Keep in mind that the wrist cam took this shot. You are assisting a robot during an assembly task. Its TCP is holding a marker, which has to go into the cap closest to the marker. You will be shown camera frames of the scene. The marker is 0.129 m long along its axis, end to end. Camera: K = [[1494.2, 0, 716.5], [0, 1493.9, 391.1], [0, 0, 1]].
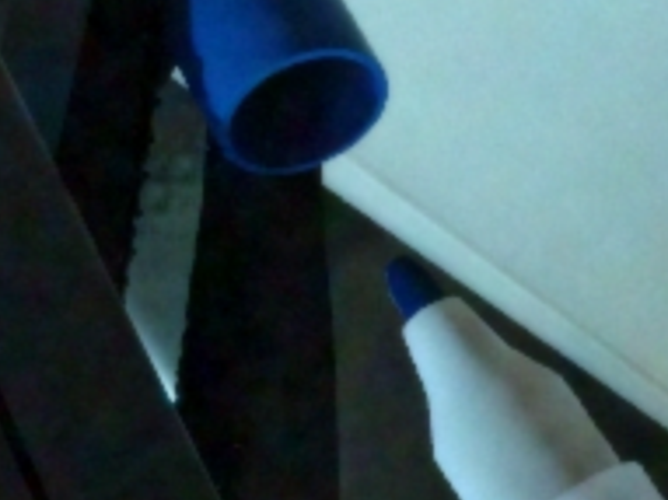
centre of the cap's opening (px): [306, 114]
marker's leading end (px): [393, 258]
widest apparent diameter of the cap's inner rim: 160 px
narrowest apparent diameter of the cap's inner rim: 97 px
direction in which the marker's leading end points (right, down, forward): [-0.56, -0.80, 0.20]
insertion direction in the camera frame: [-0.50, -0.80, 0.34]
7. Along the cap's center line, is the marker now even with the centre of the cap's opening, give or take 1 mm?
no
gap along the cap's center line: 11.5 mm
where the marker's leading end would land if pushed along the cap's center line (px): [338, 161]
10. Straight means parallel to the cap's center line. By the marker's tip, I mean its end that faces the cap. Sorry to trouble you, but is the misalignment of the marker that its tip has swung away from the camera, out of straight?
No
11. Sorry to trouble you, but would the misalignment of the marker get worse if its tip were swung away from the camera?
No
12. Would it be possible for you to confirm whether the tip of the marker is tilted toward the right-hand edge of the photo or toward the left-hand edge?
It is tilted toward the left-hand edge.
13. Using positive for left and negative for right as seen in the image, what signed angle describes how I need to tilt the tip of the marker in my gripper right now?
-4°
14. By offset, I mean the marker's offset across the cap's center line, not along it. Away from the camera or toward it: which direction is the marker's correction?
Toward the camera.
